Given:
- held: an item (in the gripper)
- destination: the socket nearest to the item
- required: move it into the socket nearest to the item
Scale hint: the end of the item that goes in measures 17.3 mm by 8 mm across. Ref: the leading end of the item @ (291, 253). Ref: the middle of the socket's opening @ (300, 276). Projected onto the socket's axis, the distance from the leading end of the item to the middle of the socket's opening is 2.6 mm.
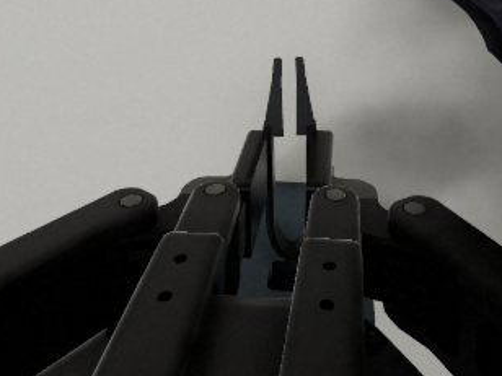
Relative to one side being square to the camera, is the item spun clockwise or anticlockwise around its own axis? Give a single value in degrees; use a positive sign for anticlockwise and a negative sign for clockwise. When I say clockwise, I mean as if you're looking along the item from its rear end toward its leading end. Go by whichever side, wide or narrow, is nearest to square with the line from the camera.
-5
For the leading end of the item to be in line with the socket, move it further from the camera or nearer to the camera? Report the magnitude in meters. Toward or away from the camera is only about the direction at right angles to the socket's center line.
0.0075 m nearer
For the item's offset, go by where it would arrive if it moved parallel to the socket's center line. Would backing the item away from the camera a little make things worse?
Yes
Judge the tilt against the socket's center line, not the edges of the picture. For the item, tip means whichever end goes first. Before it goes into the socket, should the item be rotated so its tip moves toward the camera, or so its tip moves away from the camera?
It should be rotated so its tip moves toward the camera.
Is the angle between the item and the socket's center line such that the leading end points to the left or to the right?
Right
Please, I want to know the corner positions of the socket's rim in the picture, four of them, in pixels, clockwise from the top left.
(271, 260), (333, 263), (332, 293), (265, 289)
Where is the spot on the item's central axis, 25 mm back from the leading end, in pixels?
(290, 196)
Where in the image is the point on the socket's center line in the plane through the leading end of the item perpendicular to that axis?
(300, 270)
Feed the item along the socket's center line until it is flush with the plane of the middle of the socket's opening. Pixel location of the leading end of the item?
(291, 260)
